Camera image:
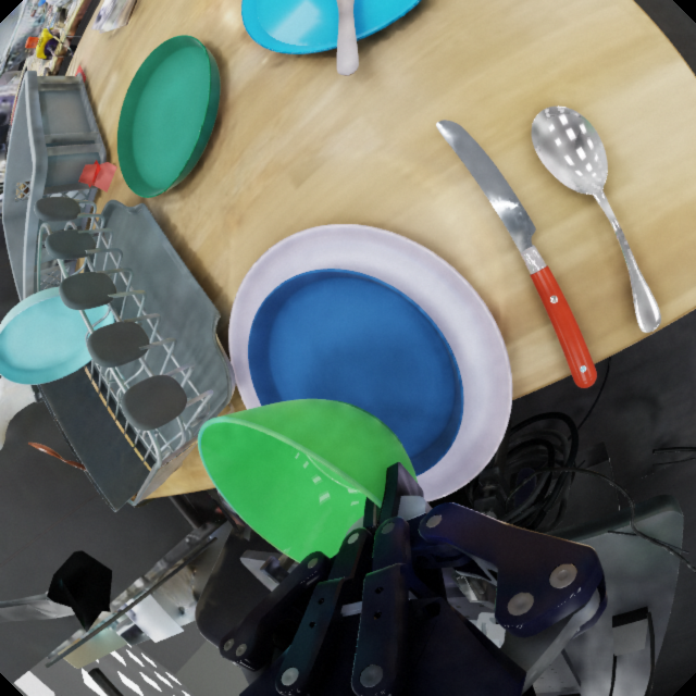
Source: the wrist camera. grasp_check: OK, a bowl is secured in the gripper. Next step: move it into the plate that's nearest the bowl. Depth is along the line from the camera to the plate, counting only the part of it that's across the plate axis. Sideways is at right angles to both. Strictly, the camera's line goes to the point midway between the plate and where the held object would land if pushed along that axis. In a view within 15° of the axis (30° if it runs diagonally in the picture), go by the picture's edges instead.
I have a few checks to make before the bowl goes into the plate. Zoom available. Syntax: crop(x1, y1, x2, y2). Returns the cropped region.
crop(110, 120, 540, 550)
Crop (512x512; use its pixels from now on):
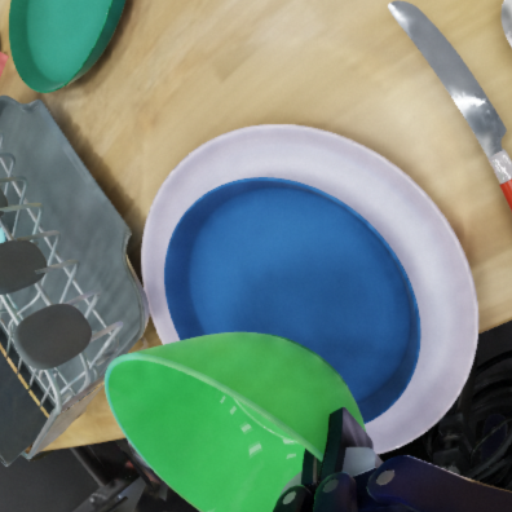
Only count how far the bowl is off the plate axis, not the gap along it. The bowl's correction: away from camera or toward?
Toward the camera.
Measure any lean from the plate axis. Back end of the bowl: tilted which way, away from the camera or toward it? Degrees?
Away from the camera, 7.3°
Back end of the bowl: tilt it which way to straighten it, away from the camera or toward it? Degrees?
Toward the camera, 7.3°
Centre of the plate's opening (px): (274, 323)
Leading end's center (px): (286, 391)
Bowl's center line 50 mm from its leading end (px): (242, 453)
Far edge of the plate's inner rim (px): (222, 392)
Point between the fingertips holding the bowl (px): (344, 433)
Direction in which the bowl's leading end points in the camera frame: [0.47, -0.46, 0.75]
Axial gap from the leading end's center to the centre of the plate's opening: 29.7 mm
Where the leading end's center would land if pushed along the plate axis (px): (306, 365)
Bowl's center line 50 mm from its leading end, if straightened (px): (244, 448)
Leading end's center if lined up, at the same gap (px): (251, 347)
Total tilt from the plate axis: 7.6 degrees
